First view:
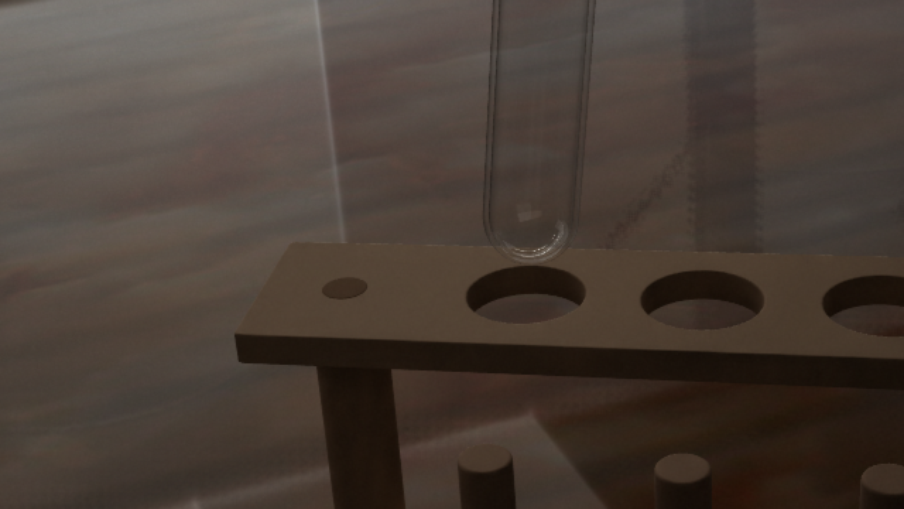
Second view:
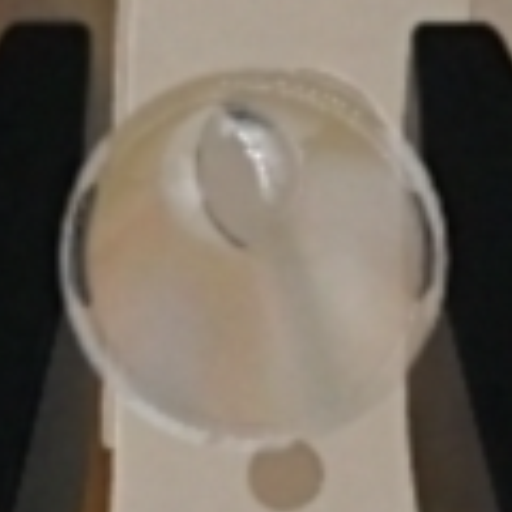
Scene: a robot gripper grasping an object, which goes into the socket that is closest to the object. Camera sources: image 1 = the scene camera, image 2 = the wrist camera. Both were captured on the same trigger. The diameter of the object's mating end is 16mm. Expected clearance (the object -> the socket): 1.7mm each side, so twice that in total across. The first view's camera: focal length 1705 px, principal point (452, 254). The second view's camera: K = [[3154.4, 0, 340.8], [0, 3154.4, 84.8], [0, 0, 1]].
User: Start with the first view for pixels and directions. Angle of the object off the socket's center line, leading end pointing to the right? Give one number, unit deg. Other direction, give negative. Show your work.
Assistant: Leading end at (528, 260)
30 mm back along its center line: (538, 91)
If it were straight, that would be at (518, 92)
The difference has a component of 20.5 px to the right
At about 6.28 px/mm, that's 20.5 / 6.28 = 3.3 mm
Its tail end leans asin(3.3 / 30) = 6° that way, so its leading end points to the left
Final answer: -6
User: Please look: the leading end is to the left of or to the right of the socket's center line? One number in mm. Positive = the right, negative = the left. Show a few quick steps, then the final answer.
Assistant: Leading end at (528, 260), socket at (526, 293)
Gap along the axis ≈ 2.8 mm
Pushed straight in, it lands at (529, 275)
Its miss has a component of 4.4 px to the right
Scale that way ≈ 6.02 px/mm
Offset = 4.4 / 6.02 = 0.7 mm
Final answer: 0.7
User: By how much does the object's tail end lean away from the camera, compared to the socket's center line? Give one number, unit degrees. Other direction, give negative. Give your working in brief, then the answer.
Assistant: Leading end at (528, 260)
30 mm back along its center line: (538, 91)
If it were straight, that would be at (518, 92)
The difference has a component of 1.3 px further from the camera
At about 2.32 px/mm, that's 1.3 / 2.32 = 0.6 mm
Its tail end leans asin(0.6 / 30) = 1° that way, so its leading end points nearer to the camera
Final answer: 1
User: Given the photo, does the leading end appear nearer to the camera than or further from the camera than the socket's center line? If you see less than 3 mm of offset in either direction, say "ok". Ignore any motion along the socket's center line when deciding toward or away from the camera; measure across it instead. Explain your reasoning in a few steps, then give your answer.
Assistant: Leading end at (528, 260), socket at (526, 293)
Gap along the axis ≈ 2.8 mm
Pushed straight in, it lands at (529, 275)
Its miss has a component of 18.3 px further from the camera
Scale that way ≈ 2.83 px/mm
Offset = 18.3 / 2.83 = 6.5 mm
Final answer: Further
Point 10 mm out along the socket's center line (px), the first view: (522, 239)
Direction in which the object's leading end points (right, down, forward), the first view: [-0.04, 0.90, 0.44]
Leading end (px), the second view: (232, 173)
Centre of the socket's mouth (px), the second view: (297, 167)
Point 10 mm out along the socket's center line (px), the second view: (303, 179)
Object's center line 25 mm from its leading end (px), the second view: (233, 179)
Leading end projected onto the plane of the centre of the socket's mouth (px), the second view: (231, 170)
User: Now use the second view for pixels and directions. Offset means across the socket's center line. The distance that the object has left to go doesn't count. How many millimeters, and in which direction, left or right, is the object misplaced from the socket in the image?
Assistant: 6.5 mm, left
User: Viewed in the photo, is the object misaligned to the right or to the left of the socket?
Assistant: Left
